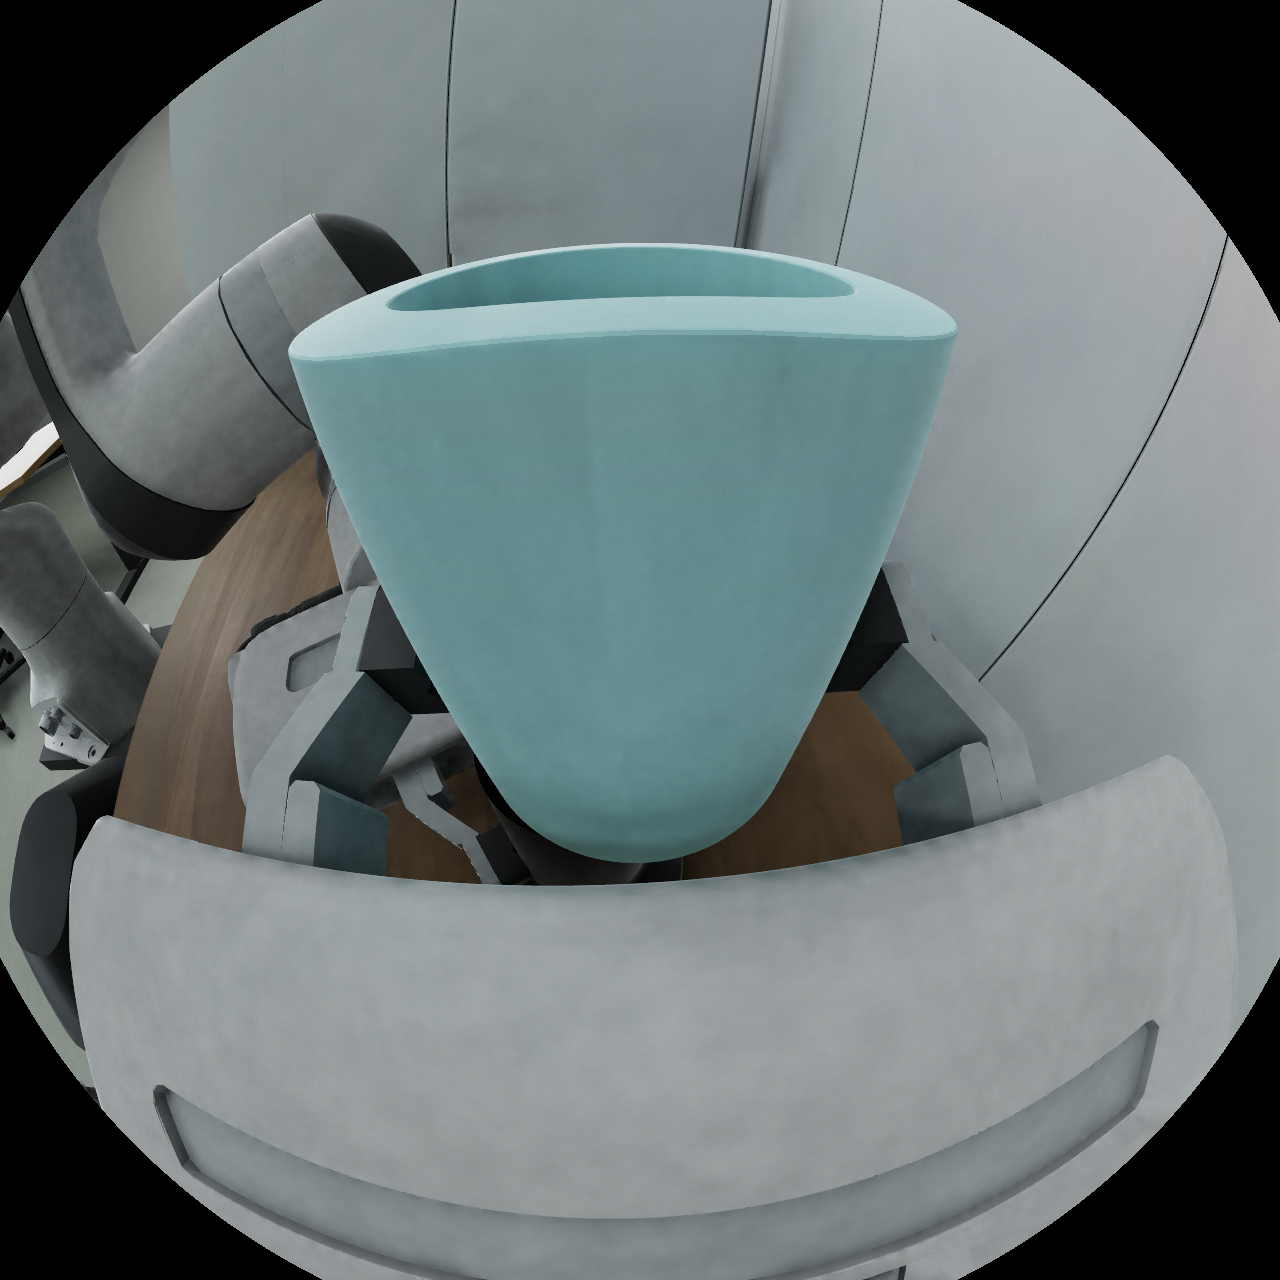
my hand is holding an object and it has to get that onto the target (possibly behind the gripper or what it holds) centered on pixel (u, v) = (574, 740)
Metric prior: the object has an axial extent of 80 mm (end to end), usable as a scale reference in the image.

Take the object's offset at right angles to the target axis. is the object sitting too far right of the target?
yes
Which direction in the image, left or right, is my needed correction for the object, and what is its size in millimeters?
Left, 12.6 mm
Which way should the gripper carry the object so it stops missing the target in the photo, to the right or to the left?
It should carry it to the left.
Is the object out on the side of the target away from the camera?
Yes
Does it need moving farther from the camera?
No.
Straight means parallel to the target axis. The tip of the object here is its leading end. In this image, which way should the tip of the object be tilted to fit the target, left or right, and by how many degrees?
Left, 6 degrees
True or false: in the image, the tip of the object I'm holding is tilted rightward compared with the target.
True
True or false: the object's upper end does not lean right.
true
